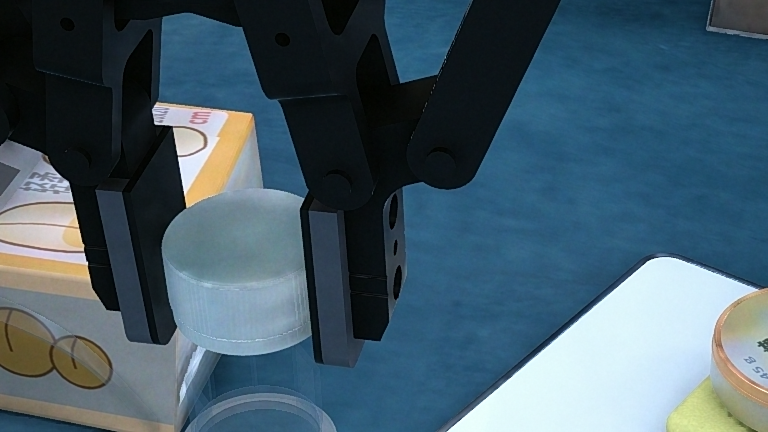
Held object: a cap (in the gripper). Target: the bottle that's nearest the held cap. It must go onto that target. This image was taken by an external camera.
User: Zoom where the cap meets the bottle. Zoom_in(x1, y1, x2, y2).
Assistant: zoom_in(80, 92, 420, 432)
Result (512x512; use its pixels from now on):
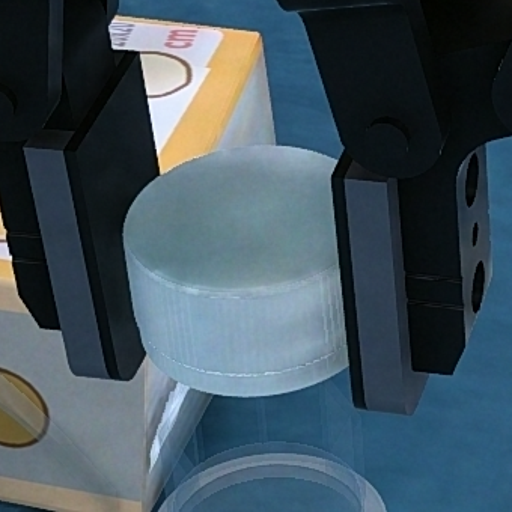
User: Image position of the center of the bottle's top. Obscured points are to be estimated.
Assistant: (259,424)
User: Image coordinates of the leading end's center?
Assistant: (261,319)
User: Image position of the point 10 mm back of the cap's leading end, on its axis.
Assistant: (253,256)
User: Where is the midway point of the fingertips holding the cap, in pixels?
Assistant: (258,313)
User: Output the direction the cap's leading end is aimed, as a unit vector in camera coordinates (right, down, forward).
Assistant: [0.05, 0.81, 0.58]
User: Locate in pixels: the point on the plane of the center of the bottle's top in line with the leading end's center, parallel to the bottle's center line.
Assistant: (269,407)
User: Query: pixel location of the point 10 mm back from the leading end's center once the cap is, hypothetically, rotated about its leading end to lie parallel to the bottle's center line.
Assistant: (255,253)
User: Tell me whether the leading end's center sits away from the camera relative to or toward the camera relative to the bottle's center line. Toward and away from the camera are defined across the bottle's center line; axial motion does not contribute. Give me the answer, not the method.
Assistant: Away
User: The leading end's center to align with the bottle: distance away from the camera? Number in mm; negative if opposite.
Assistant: -3.4
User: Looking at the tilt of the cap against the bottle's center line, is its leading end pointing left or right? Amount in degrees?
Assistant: 2° right
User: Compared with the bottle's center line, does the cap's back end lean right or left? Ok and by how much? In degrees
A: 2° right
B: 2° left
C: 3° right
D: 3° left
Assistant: B
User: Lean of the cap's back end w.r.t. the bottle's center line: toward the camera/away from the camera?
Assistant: Toward
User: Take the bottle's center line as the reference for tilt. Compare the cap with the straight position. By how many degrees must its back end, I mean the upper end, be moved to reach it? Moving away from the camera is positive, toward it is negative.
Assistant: +3°
